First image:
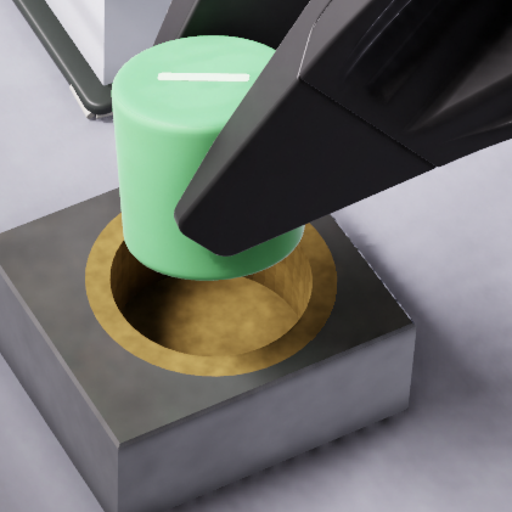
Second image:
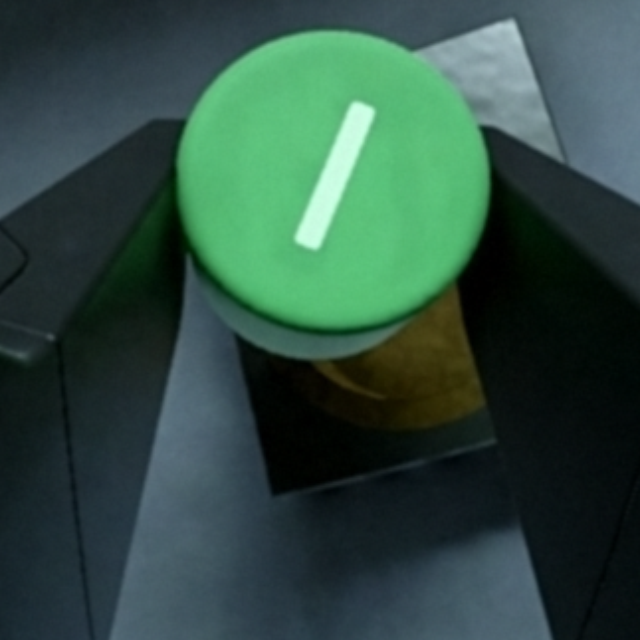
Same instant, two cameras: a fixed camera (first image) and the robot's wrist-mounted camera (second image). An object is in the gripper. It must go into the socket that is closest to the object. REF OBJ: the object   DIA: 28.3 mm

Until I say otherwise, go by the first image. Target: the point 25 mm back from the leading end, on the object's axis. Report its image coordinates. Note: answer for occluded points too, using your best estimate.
(205,96)
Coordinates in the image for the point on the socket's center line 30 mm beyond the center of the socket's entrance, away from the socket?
(216,152)
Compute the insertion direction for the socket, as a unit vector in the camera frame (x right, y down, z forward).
[-0.01, 0.67, 0.74]
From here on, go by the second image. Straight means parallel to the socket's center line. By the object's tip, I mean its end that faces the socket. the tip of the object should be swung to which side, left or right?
right
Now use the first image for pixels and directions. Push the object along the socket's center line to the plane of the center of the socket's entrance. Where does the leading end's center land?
(211,312)
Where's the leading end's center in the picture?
(214,234)
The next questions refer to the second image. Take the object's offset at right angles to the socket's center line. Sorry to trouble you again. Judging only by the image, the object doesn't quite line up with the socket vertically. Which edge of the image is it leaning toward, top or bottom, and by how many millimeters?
Top, 1.9 mm
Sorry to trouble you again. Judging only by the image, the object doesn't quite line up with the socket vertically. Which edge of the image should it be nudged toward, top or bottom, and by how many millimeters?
Bottom, 1.9 mm
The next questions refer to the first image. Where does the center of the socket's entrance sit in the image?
(211,278)
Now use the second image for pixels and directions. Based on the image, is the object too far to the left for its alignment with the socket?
Yes
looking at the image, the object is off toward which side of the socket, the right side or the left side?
the left side
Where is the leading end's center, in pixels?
(315,237)
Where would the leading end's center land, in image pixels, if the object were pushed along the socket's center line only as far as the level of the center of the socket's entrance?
(347,262)
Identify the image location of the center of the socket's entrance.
(400,273)
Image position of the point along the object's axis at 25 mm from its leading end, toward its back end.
(332,183)
